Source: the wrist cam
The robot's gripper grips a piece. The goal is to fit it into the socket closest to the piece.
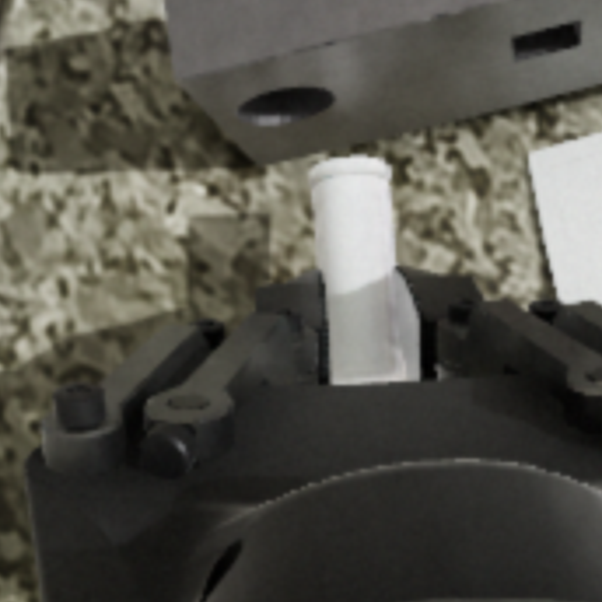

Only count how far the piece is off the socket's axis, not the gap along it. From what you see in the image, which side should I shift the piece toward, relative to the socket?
The left

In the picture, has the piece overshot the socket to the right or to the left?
It has overshot to the right.

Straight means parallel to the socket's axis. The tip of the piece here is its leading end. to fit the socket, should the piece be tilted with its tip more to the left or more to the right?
left

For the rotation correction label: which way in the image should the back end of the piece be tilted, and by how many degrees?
Right, 7°

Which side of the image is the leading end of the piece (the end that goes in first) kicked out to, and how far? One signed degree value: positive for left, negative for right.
-7°
